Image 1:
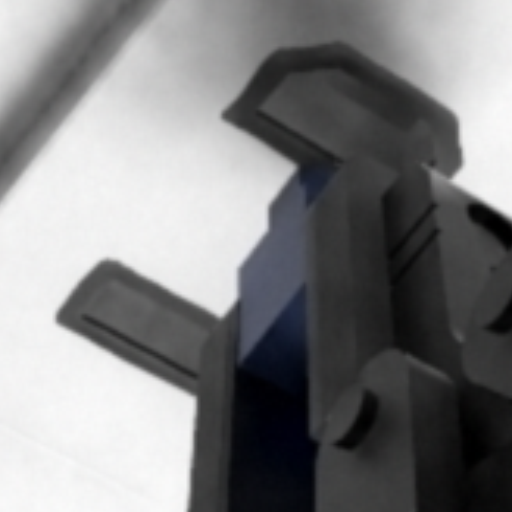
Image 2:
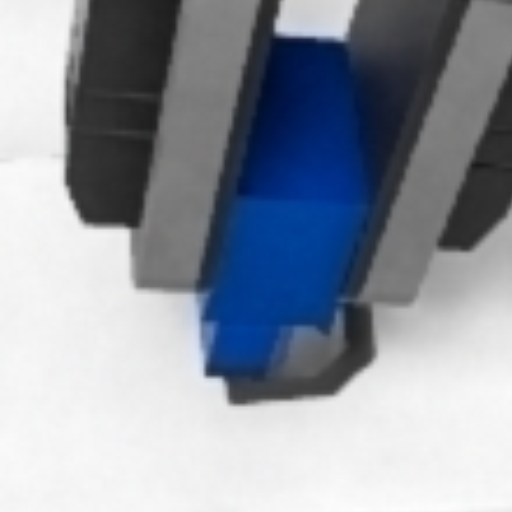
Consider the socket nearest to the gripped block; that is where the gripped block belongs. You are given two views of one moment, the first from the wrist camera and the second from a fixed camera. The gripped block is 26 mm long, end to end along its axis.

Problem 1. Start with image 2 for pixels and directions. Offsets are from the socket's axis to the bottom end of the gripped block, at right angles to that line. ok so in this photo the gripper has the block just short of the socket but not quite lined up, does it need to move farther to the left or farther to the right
farther to the right
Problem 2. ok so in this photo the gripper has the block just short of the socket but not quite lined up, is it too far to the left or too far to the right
too far to the left
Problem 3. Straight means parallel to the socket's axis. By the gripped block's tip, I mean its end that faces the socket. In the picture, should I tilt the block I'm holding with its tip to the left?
No
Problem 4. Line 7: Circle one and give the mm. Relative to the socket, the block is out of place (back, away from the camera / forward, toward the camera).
Forward, toward the camera, 5.0 mm
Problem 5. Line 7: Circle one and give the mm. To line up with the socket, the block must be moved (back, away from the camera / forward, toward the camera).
Back, away from the camera, 5.0 mm
